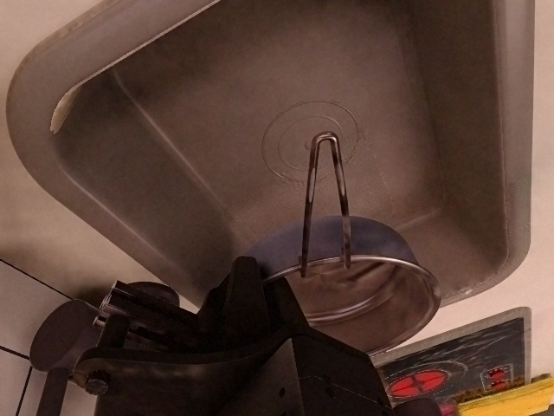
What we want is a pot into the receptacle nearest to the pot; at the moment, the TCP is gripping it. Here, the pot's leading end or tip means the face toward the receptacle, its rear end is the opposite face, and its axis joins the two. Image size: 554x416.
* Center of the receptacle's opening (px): (336, 226)
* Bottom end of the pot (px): (319, 271)
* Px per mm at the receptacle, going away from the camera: 1.4
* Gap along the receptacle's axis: 7 mm
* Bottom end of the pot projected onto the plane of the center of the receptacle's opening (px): (316, 260)
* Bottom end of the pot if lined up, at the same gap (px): (340, 237)

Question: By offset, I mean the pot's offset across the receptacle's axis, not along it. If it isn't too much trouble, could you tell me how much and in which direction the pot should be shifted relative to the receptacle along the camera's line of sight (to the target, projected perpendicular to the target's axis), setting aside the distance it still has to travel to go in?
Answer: 22 mm toward the camera

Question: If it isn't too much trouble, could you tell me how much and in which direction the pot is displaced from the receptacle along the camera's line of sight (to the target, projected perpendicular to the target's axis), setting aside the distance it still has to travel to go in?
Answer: 22 mm away from the camera

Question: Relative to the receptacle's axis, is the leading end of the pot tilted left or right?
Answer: Right

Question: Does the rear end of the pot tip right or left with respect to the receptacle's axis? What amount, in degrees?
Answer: 2° left

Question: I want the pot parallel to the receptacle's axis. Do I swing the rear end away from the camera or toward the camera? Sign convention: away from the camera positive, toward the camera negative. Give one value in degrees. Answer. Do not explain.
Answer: 0
